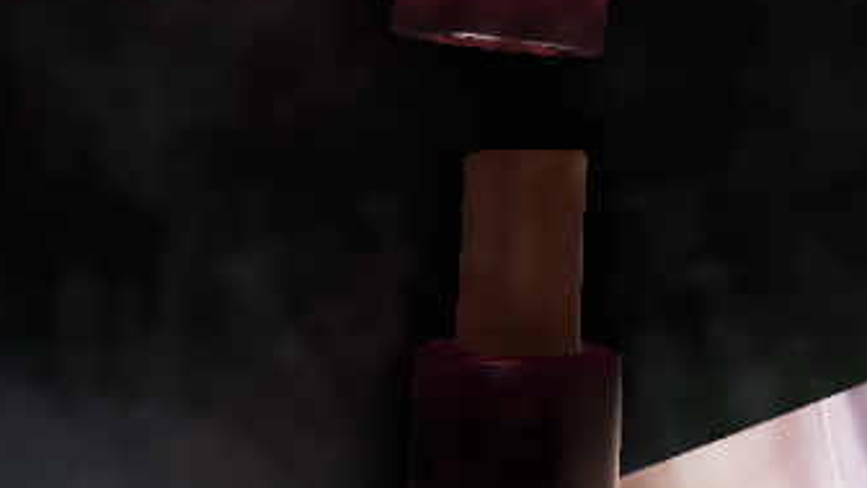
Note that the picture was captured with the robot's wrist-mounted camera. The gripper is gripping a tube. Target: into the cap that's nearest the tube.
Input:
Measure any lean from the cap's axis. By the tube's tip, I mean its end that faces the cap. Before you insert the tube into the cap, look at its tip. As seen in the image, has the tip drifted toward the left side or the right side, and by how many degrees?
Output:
The left side, 7 degrees
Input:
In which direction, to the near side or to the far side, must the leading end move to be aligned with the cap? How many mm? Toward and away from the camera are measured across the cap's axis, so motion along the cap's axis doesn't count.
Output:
Hard to tell from this view: probably between 5.0 mm to the near side and 9.0 mm to the far side. A closer look or another angle would help.
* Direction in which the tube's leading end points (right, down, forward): [0.00, -0.96, -0.27]
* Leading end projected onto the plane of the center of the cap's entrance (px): (540, 52)
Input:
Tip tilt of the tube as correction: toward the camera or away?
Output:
As correction, the tip should be tilted 5° toward the camera.
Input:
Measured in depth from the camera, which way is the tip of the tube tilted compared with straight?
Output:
Away from the camera
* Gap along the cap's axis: 8.9 mm
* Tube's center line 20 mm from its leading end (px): (517, 355)
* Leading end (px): (525, 151)
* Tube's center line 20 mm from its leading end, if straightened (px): (494, 350)
